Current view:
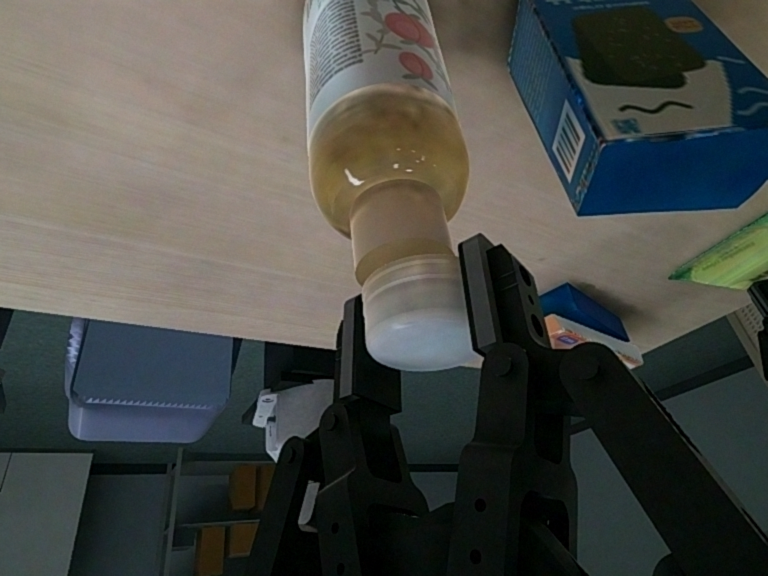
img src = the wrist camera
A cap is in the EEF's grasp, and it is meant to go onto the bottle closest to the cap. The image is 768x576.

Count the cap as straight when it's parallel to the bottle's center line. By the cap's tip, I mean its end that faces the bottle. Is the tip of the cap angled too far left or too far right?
Too far right

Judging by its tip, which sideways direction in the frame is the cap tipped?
Right

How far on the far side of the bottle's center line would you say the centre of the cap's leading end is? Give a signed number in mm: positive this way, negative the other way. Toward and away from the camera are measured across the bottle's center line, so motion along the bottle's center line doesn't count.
-3.3

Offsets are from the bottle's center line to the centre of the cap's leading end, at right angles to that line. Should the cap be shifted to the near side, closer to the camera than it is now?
No

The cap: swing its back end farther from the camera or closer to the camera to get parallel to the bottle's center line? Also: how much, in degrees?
0°

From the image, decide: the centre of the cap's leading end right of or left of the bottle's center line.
right

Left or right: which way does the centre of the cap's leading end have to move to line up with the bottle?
left

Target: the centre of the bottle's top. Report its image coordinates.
(405, 269)

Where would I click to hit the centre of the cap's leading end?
(424, 290)

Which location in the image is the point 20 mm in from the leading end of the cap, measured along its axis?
(430, 346)

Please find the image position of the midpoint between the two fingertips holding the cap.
(425, 294)

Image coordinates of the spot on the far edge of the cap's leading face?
(429, 319)

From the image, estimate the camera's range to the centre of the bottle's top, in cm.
16.2 cm

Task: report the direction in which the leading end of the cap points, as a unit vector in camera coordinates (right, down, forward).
[-0.05, -0.85, 0.53]

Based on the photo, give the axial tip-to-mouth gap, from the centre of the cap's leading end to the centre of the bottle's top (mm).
11.5 mm

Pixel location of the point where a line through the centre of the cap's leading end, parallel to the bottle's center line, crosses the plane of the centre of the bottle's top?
(419, 261)

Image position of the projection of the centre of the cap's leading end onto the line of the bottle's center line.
(410, 298)
